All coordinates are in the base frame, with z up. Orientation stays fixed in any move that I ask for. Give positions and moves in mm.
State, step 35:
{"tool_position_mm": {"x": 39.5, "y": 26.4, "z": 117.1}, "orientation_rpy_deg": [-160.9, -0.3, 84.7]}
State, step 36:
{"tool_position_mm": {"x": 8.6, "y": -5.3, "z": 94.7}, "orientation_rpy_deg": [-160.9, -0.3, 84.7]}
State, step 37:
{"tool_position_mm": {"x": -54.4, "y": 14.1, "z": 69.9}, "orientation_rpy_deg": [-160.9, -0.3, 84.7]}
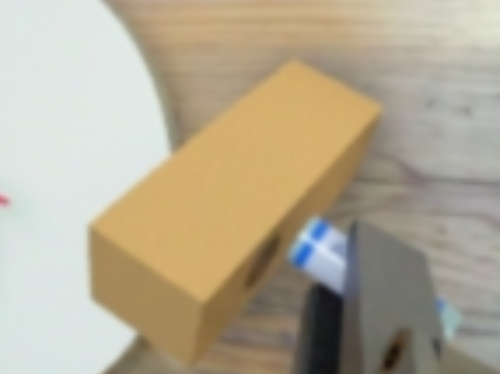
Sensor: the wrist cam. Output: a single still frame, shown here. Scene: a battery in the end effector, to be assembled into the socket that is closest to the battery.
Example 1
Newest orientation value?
[-160.9, -0.3, 84.7]
